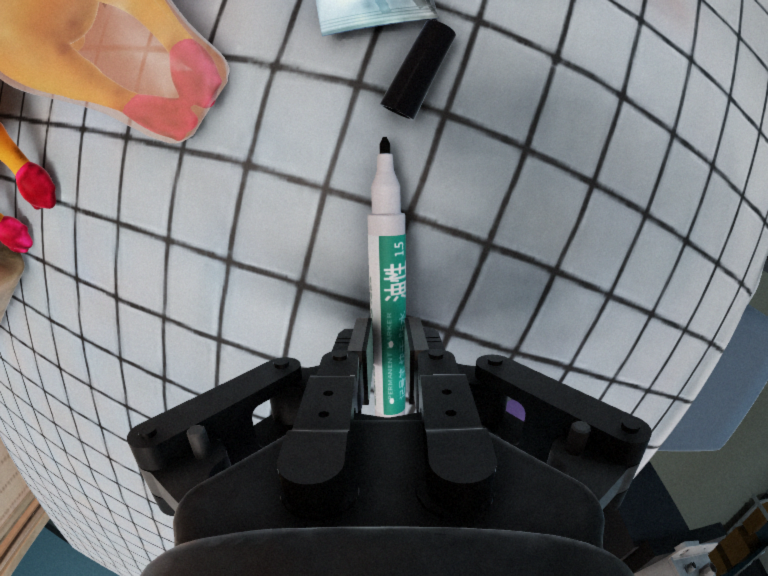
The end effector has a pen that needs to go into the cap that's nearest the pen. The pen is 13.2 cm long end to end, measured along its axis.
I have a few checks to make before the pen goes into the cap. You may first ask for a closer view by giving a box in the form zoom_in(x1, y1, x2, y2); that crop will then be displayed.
zoom_in(320, 70, 470, 220)
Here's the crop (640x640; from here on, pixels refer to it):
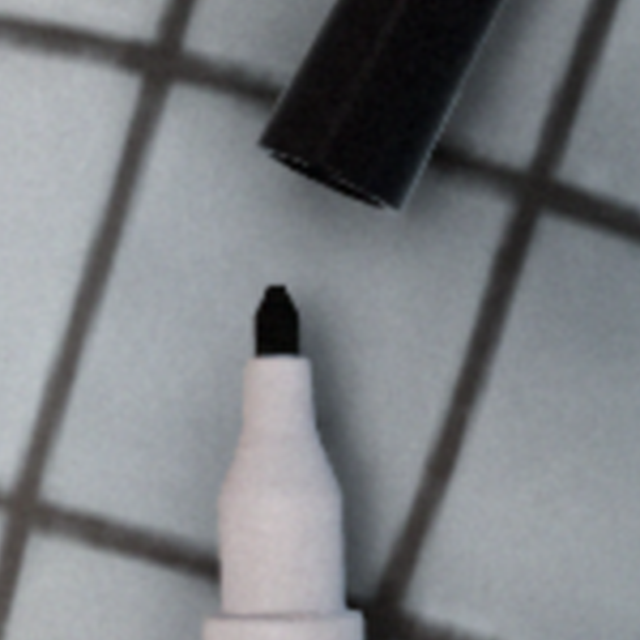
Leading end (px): (275, 285)
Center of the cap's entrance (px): (327, 180)
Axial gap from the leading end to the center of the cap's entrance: 11.2 mm
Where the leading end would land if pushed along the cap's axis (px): (328, 181)
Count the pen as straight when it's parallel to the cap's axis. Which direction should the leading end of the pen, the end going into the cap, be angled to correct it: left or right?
right
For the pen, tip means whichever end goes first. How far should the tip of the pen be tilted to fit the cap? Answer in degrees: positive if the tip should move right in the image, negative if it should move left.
+27°
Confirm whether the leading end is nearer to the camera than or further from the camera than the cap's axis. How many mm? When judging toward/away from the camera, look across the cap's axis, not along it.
Hard to tell from this view: somewhere between 15.0 mm nearer and 5.0 mm further. A closer look or another angle would help.
